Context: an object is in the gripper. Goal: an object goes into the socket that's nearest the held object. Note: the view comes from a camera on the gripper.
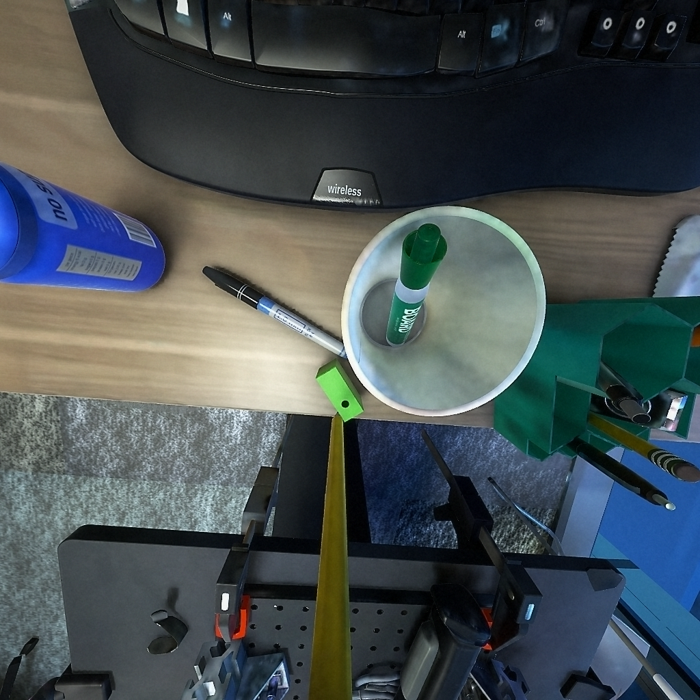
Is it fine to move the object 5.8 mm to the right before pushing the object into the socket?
Not yet. Swing the object's tail end 5° further from the camera, pivoting on its leading end. Then make that move, and slide it straight in.

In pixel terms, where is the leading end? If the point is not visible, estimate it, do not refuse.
(337, 411)

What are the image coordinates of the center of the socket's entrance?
(345, 404)

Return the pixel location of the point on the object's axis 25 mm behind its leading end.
(337, 426)

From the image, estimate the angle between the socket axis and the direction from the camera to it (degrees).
23°

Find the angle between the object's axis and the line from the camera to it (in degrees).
20°

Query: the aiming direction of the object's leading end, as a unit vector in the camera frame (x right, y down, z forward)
[-0.04, -0.09, 0.99]

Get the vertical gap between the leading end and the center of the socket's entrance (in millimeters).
14.2 mm

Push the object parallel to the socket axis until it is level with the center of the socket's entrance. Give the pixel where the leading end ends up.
(338, 404)

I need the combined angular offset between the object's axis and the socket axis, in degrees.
5°
